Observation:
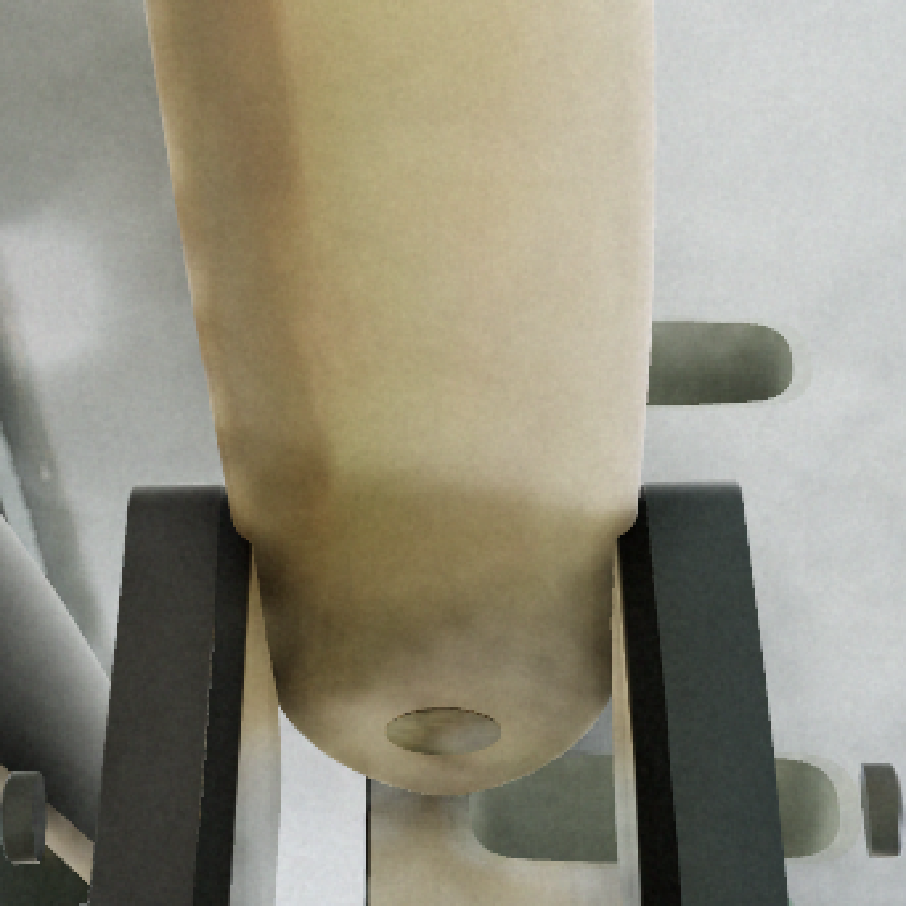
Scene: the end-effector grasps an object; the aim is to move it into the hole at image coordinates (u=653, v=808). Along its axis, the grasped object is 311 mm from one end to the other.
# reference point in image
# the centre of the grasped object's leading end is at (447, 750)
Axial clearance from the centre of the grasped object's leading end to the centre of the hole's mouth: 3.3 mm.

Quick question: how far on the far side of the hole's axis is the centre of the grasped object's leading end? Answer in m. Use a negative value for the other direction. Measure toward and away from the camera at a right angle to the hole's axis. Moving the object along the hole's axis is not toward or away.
0.0015
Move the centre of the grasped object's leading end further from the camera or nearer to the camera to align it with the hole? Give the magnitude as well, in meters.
Nearer, 0.0015 m
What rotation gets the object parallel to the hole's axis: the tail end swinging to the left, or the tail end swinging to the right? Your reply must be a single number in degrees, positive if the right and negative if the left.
1
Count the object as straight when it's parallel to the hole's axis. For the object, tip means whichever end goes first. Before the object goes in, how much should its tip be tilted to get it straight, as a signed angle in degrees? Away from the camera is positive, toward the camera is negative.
-9°
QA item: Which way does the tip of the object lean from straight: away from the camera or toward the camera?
The tip leans 9° away from the camera.
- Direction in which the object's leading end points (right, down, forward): [0.08, 0.57, 0.82]
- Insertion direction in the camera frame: [0.06, 0.69, 0.72]
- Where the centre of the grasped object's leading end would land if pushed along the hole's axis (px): (449, 780)
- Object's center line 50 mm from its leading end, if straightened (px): (426, 181)
